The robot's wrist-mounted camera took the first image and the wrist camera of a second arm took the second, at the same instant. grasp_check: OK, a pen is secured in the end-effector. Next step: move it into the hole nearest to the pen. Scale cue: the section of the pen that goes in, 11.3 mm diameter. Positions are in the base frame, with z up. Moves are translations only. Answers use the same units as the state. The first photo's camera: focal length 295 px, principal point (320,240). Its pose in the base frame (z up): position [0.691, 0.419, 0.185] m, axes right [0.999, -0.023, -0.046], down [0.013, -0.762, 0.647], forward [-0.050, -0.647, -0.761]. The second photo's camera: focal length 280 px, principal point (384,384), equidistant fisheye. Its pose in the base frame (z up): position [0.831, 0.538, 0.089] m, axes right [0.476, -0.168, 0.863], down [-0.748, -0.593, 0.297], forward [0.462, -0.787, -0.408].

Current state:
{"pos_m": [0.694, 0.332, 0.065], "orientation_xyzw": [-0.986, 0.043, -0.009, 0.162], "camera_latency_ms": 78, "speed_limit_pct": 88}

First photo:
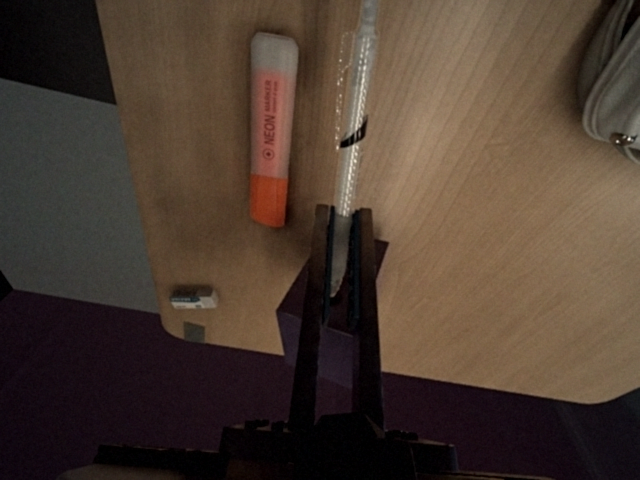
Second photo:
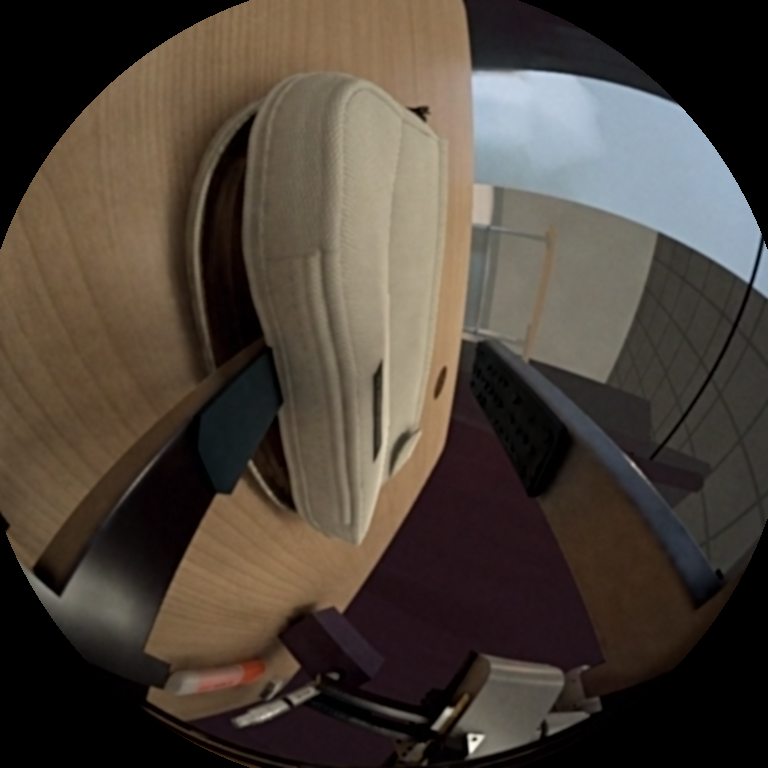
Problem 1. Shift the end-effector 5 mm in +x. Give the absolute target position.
[0.699, 0.332, 0.065]

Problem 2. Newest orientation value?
[-0.986, 0.043, -0.009, 0.162]
